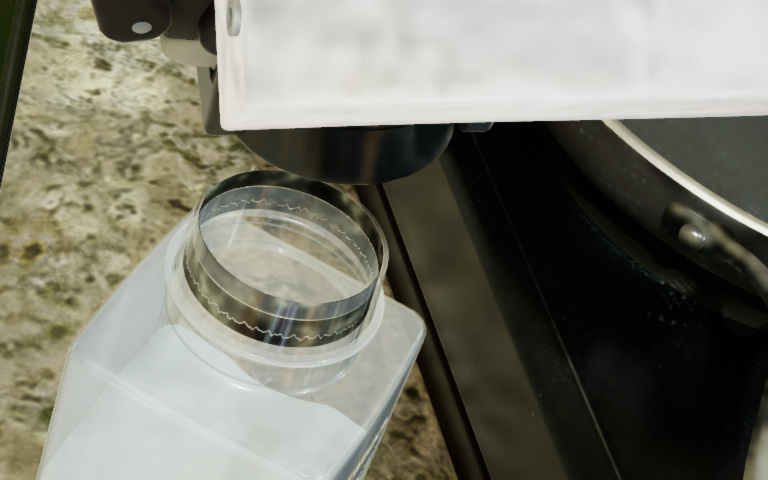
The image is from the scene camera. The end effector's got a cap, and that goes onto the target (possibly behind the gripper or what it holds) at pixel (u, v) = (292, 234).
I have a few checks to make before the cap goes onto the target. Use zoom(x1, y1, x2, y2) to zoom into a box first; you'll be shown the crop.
zoom(90, 0, 510, 420)
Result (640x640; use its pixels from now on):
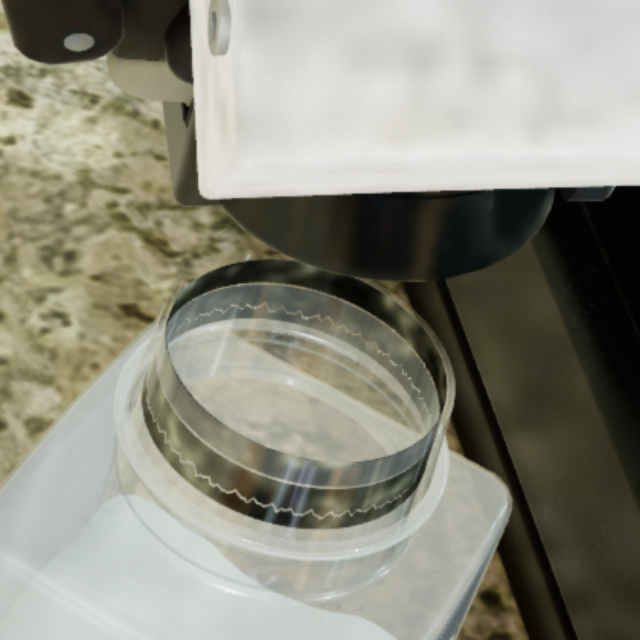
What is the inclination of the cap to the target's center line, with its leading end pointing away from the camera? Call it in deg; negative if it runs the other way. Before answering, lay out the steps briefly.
Leading end at (376, 165)
10 mm back along its center line: (385, 113)
If it were straight, that would be at (394, 114)
The difference has a component of 1.1 px toward the camera
At about 3.9 px/mm, that's 1.1 / 3.9 = 0.3 mm
Its top leans asin(0.3 / 10) = 2° that way, so its leading end points away from the camera
Final answer: 2
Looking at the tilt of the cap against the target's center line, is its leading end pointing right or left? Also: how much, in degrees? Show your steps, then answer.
Leading end at (376, 165)
10 mm back along its center line: (385, 113)
If it were straight, that would be at (394, 114)
The difference has a component of 8.9 px left
At about 6.69 px/mm, that's 8.9 / 6.69 = 1.3 mm
Its top leans asin(1.3 / 10) = 7° that way, so its leading end points right
Final answer: 7 degrees right
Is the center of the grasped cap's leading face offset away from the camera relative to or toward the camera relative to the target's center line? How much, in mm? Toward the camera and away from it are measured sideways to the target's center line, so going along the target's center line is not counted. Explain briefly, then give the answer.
Leading end at (376, 165), target at (308, 357)
Gap along the axis ≈ 34.6 mm
Pushed straight on, it lands at (319, 329)
Its miss has a component of 29.8 px away from the camera
Scale that way ≈ 4.09 px/mm
Offset = 29.8 / 4.09 = 7.3 mm
Final answer: 7.3 mm away
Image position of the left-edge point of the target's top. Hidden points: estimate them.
(161, 306)
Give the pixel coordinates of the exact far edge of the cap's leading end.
(410, 64)
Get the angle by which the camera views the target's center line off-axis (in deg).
49
